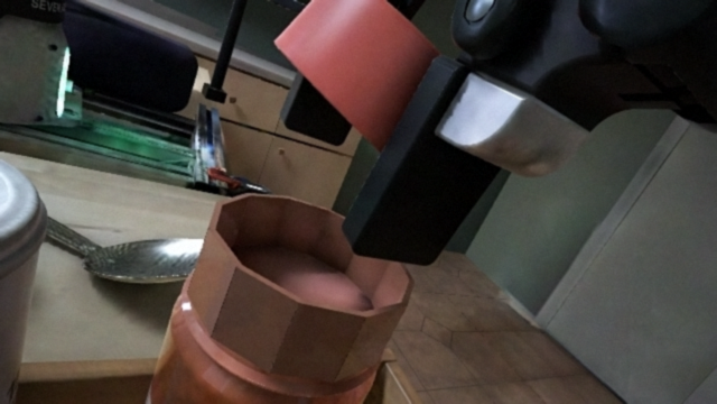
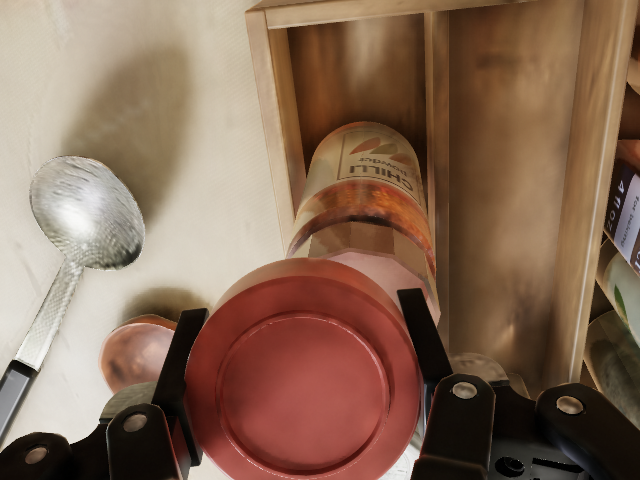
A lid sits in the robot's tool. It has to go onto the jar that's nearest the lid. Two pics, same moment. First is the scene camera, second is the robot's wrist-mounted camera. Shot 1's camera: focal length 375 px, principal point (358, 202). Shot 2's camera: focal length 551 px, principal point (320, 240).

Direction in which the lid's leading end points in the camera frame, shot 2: [0.01, -0.14, 0.99]
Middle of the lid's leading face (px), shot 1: (361, 129)
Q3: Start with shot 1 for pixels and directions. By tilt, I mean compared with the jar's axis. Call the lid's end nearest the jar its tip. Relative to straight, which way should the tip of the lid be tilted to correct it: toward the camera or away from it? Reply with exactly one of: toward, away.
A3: away
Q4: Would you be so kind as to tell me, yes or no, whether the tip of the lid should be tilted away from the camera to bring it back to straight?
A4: Yes
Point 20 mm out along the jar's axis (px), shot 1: (351, 166)
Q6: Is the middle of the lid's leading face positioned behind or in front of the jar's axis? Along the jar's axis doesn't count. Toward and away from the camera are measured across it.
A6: Behind
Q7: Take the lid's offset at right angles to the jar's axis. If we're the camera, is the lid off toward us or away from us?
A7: away from us
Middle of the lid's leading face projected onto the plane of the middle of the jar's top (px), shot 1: (322, 221)
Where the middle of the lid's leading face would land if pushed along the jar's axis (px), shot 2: (315, 303)
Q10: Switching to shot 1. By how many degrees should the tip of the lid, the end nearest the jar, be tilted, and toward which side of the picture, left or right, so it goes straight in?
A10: 21° to the right
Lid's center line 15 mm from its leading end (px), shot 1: (404, 85)
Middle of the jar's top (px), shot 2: (357, 317)
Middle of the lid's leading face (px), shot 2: (306, 363)
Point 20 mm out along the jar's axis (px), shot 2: (355, 362)
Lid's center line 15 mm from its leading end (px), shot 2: (303, 386)
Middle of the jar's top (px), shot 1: (318, 243)
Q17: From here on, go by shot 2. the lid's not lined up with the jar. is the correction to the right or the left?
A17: to the right
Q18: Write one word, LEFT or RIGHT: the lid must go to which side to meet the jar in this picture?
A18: RIGHT
